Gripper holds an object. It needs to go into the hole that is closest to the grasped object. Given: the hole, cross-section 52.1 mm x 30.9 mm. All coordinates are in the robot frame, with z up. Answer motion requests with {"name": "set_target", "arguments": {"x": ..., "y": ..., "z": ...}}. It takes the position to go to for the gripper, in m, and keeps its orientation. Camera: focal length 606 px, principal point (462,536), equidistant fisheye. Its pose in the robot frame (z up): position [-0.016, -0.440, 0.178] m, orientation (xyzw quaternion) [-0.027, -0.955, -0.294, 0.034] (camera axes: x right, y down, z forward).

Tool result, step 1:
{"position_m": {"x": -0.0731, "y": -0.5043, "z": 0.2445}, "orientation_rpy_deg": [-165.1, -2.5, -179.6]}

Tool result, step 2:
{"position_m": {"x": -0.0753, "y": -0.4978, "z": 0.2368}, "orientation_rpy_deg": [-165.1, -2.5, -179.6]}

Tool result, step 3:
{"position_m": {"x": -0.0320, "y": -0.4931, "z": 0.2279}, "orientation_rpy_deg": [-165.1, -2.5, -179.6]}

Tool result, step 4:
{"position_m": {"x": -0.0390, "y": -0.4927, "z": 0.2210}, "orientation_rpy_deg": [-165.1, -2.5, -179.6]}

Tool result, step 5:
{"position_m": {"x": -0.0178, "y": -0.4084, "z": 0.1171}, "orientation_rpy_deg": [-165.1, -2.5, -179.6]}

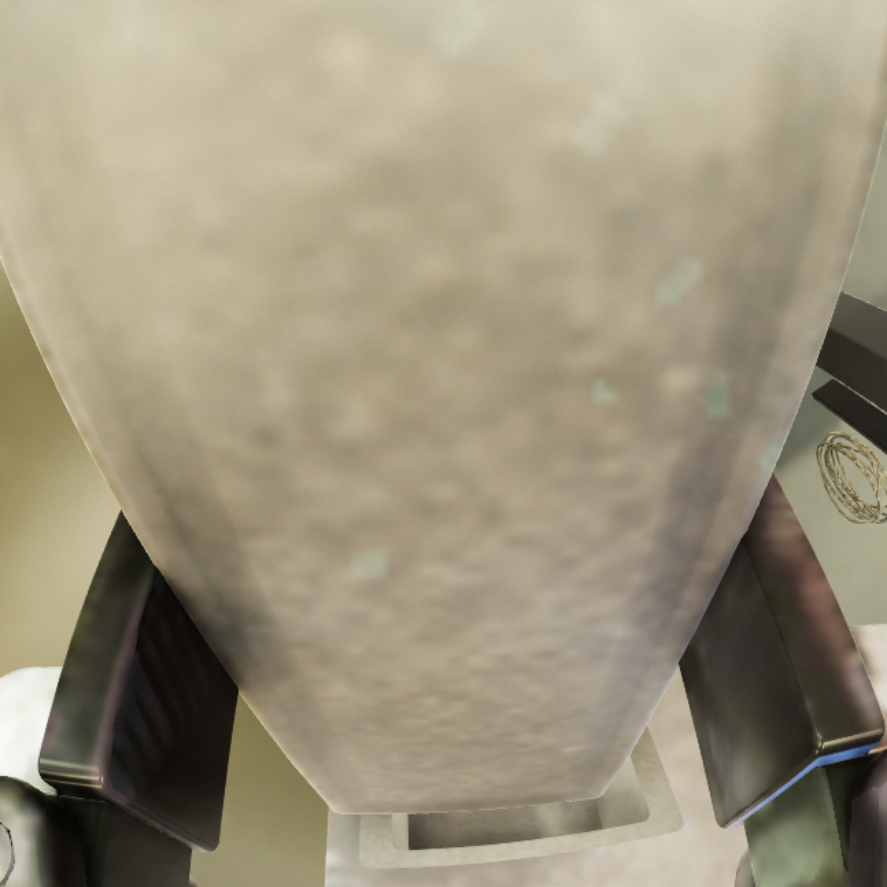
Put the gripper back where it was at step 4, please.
{"name": "set_target", "arguments": {"x": -0.0390, "y": -0.4927, "z": 0.2210}}
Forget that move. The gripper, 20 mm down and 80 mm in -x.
{"name": "set_target", "arguments": {"x": -0.0978, "y": -0.4084, "z": 0.0971}}
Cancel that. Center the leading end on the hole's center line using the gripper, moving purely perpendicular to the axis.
{"name": "set_target", "arguments": {"x": -0.0282, "y": -0.4084, "z": 0.1168}}
